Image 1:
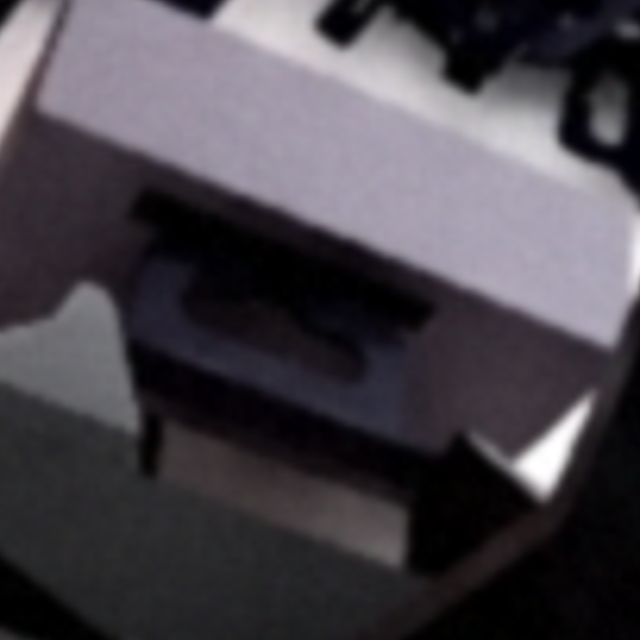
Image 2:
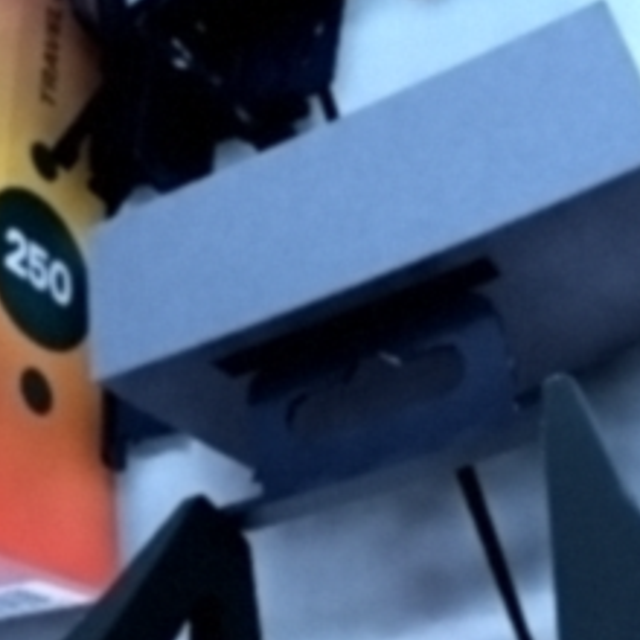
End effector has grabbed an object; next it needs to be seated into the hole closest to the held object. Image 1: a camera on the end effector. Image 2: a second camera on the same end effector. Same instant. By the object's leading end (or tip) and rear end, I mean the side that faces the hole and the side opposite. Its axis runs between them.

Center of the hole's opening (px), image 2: (352, 322)
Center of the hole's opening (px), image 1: (284, 262)
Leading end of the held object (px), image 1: (282, 277)
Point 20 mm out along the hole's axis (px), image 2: (375, 442)
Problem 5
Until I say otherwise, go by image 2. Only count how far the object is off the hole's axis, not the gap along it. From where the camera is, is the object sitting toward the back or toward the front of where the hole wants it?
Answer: back
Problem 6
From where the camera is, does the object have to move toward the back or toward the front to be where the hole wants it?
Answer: front
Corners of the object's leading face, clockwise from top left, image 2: (253, 368), (476, 285), (480, 290), (259, 372)
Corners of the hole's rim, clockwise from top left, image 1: (144, 186), (439, 307), (415, 333), (126, 216)
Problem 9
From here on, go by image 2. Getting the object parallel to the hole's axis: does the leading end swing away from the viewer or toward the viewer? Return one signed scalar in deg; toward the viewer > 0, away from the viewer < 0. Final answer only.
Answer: 0
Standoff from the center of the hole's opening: 1.0 mm
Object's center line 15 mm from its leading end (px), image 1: (268, 359)
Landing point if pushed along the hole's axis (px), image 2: (362, 325)
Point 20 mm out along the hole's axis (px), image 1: (266, 372)
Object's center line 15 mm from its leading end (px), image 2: (380, 420)
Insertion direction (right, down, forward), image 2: [-0.15, -0.71, 0.69]
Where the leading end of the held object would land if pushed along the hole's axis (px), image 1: (283, 272)
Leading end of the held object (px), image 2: (364, 331)
